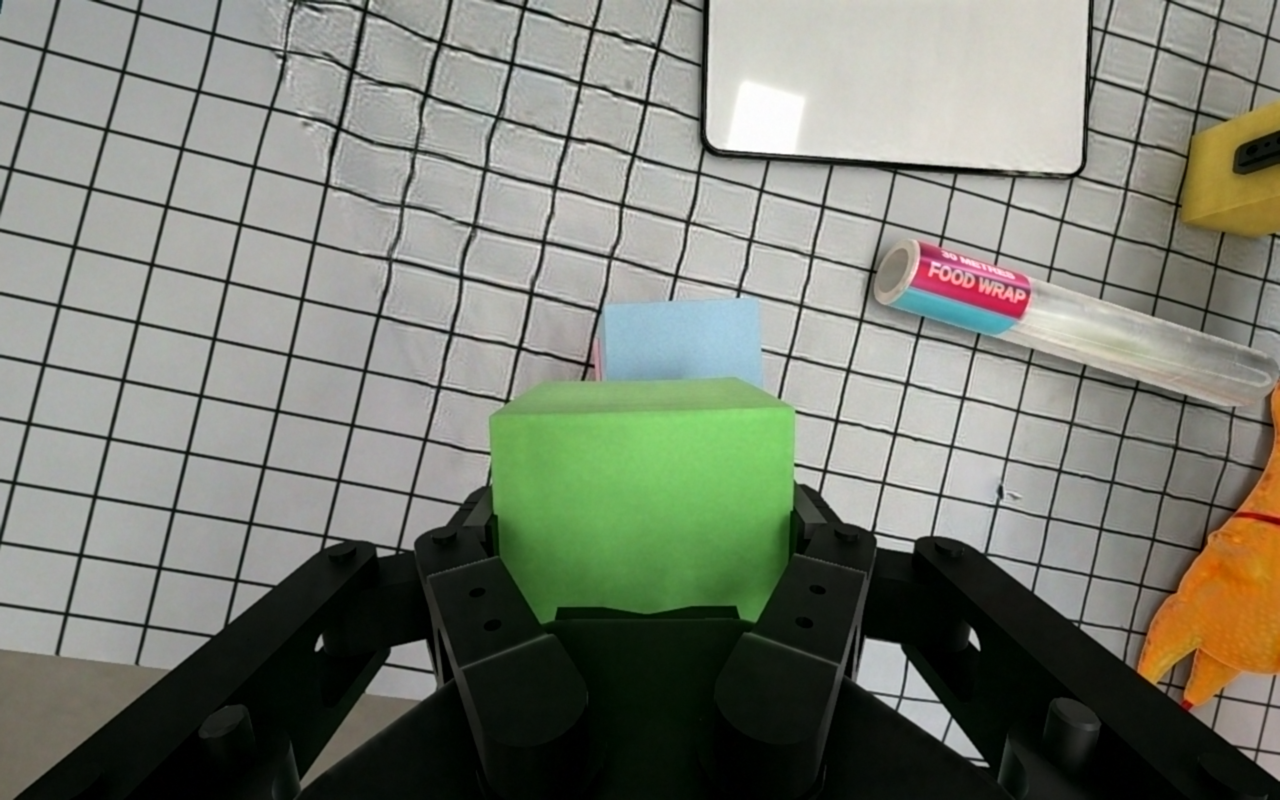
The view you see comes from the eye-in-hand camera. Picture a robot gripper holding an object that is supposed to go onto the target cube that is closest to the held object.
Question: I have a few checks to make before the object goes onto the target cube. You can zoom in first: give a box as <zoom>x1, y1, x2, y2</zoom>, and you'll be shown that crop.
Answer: <zoom>350, 210, 870, 730</zoom>
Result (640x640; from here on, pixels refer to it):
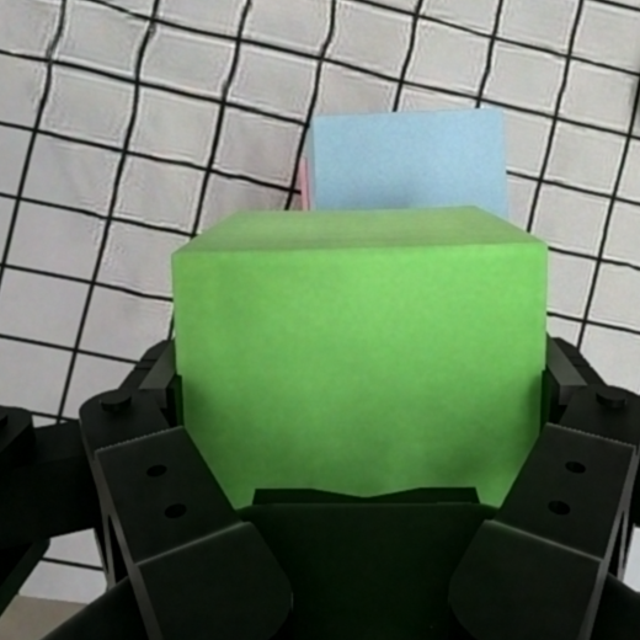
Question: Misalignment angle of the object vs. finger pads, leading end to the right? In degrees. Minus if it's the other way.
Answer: -1
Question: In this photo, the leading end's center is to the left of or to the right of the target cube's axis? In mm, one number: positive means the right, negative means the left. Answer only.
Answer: -24
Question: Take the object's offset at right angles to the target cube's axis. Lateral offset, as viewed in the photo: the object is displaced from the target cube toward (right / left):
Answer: Left
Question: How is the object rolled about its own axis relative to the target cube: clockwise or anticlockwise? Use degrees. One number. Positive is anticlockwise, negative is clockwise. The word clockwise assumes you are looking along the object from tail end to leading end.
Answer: -2
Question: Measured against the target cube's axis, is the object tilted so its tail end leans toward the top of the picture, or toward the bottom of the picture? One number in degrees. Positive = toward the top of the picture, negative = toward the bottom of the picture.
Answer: -7
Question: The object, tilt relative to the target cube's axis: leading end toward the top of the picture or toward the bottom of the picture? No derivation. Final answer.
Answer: up
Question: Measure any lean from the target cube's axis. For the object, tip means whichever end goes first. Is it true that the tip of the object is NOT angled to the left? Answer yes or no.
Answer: yes
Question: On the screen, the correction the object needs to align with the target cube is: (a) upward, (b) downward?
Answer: (a) upward
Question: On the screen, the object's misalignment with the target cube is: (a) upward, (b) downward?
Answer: (b) downward
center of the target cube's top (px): (414, 210)
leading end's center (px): (358, 320)
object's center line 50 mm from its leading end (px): (362, 382)
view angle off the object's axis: 16°
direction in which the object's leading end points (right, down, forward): [-0.02, -0.15, 0.99]
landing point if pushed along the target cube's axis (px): (348, 306)
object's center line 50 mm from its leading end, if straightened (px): (383, 357)
